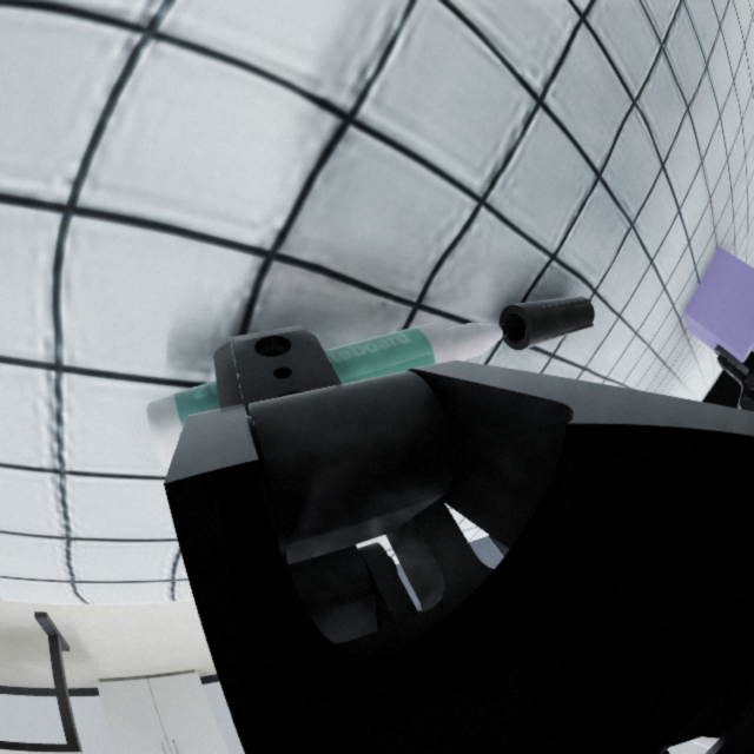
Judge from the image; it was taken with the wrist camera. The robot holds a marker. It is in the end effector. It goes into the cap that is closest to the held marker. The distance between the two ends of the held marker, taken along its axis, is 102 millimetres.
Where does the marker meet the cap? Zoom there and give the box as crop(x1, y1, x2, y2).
crop(380, 260, 540, 420)
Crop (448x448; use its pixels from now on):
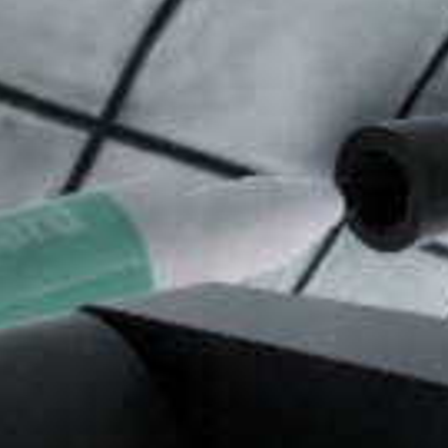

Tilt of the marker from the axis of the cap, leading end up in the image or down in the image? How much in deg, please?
Up, 2 degrees

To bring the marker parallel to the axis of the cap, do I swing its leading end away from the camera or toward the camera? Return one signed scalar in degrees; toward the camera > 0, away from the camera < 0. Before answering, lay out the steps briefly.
Leading end at (347, 197)
30 mm back along its center line: (141, 258)
If it were straight, that would be at (129, 248)
The difference has a component of 8.0 px toward the camera
At about 5.48 px/mm, that's 8.0 / 5.48 = 1.5 mm
Its rear end leans asin(1.5 / 30) = 3° that way, so its leading end points away from the camera
Final answer: 3

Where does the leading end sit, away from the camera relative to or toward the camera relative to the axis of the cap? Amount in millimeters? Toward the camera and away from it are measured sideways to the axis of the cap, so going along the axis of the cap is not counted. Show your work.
Leading end at (347, 197), cap at (377, 190)
Gap along the axis ≈ 9.1 mm
Pushed straight in, it lands at (400, 184)
Its miss has a component of 23.6 px toward the camera
Scale that way ≈ 5.9 px/mm
Offset = 23.6 / 5.9 = 4.0 mm
Final answer: Toward, 4.0 mm
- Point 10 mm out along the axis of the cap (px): (319, 203)
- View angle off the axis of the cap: 45 degrees
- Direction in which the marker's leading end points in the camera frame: [0.85, -0.27, 0.45]
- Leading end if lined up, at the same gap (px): (324, 202)
